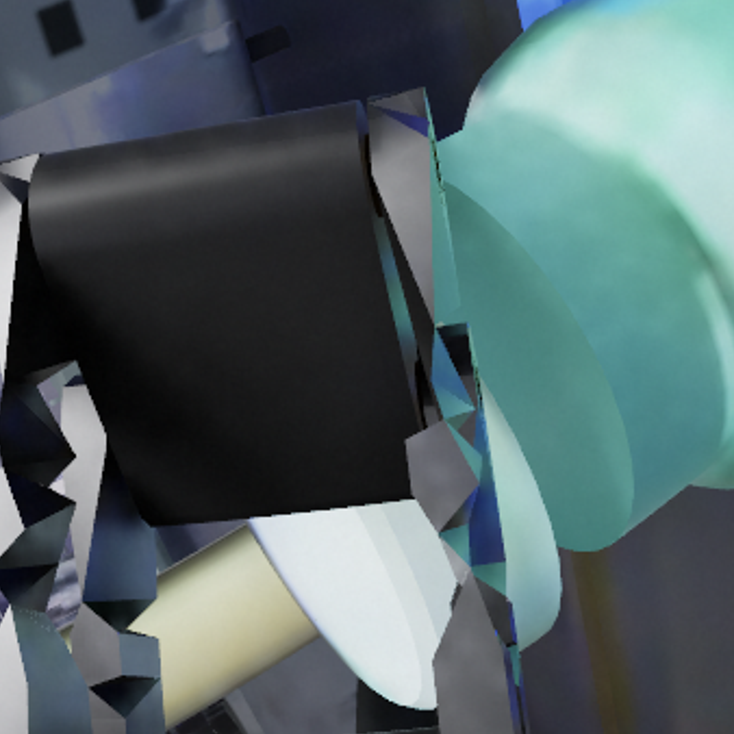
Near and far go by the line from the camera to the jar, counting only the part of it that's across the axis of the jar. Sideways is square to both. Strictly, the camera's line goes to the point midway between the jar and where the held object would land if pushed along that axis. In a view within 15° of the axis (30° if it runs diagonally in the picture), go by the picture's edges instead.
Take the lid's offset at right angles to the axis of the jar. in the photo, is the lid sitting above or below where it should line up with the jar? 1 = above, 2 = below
2

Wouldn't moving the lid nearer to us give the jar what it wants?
Yes

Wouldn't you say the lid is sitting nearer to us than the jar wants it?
No

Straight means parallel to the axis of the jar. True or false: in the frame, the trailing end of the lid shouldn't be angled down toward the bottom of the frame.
False

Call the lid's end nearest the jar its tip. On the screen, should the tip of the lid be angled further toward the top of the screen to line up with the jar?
Yes

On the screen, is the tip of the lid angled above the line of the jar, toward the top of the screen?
No
